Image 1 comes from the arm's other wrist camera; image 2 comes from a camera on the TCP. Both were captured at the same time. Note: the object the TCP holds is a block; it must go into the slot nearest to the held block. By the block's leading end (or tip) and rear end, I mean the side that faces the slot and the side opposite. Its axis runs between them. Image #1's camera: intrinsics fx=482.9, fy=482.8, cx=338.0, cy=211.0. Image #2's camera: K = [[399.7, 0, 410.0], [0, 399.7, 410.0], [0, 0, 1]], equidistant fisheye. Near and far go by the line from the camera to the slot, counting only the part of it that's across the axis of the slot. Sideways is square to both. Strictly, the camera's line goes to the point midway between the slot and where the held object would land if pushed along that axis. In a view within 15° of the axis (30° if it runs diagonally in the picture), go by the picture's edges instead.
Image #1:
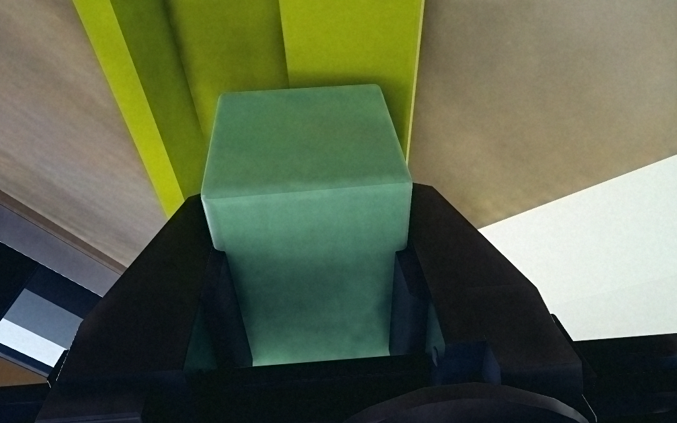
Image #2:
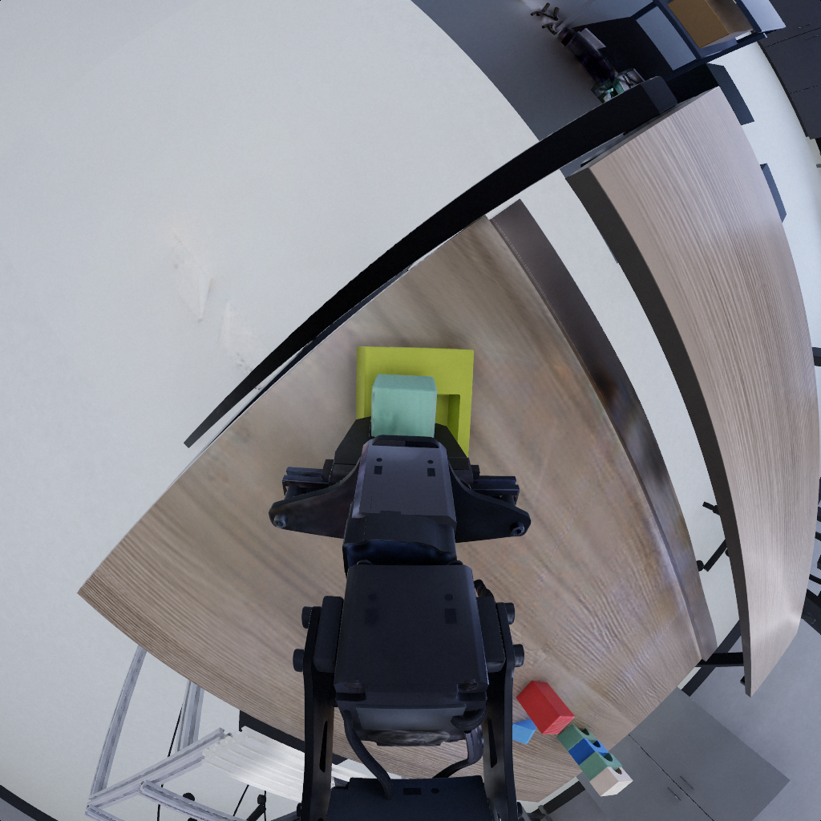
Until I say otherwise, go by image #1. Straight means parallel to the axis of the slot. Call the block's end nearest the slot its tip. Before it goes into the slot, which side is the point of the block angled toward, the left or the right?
It's angled toward the left.
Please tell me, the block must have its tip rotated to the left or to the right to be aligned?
To the right.
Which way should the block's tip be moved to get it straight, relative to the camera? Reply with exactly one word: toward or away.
toward
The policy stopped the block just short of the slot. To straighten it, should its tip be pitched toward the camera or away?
Its tip should be pitched toward the camera.
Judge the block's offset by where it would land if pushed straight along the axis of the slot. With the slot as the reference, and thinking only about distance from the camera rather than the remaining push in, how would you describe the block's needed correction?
Closer to the camera
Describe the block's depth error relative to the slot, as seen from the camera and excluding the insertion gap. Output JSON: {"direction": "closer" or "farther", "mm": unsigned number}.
{"direction": "farther", "mm": 5}
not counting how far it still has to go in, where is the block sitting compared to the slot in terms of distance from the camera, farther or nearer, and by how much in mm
farther, 5 mm
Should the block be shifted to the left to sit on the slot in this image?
Yes
